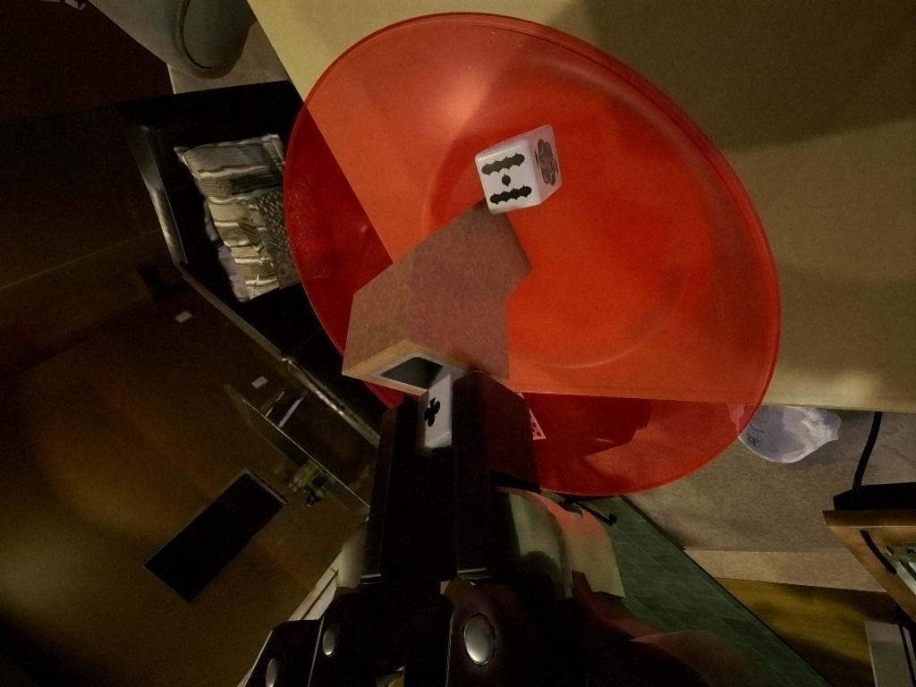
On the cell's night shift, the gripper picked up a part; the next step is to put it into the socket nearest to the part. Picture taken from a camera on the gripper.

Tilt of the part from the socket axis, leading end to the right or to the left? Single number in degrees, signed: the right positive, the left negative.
+1
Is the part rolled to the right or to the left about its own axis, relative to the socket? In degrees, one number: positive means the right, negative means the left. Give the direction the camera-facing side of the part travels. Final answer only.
-6
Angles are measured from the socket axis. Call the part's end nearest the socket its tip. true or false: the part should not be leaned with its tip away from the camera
true
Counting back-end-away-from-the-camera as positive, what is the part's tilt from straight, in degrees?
-12 degrees
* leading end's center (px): [458, 393]
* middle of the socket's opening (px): [422, 374]
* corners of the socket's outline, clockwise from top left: [375, 374], [416, 355], [469, 375], [427, 389]
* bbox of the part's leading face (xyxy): [415, 368, 502, 413]
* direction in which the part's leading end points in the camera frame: [0.01, -0.78, 0.62]
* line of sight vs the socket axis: 69°
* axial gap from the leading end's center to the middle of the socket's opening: 0.49 cm
